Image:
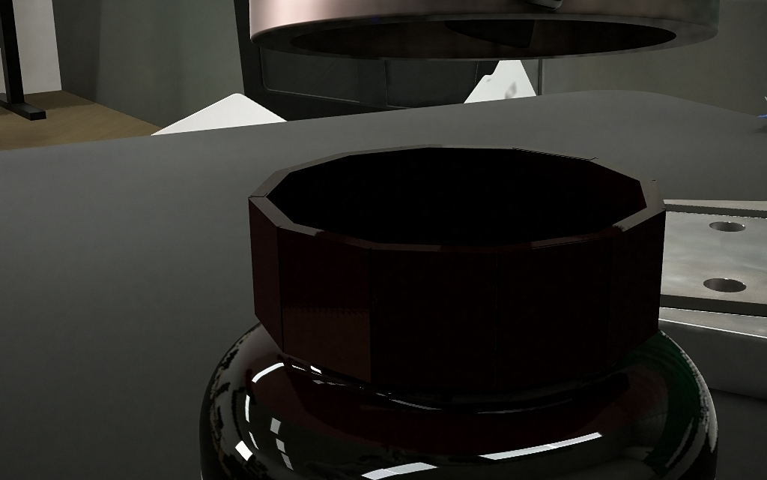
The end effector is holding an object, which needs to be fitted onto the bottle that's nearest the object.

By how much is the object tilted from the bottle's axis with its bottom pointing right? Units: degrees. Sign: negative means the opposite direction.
1
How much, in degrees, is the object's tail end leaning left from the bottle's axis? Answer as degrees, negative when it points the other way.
1
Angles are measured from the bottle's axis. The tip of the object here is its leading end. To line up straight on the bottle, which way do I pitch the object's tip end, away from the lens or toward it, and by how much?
Away from the lens, 13°
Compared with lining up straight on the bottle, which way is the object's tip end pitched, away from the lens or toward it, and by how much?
Toward the lens, 13°
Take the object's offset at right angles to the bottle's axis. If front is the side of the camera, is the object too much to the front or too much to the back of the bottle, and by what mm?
Too much to the back, 7 mm.
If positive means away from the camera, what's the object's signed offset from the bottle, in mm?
+7 mm
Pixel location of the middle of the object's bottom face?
(479, 42)
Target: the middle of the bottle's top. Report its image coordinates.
(455, 187)
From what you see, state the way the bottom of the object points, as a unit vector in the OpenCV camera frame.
[0.01, 1.00, 0.09]
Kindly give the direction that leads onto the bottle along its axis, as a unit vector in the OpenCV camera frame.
[0.02, 0.95, 0.31]
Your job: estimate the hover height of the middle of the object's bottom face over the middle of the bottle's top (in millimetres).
16
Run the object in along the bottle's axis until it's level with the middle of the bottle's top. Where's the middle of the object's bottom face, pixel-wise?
(478, 172)
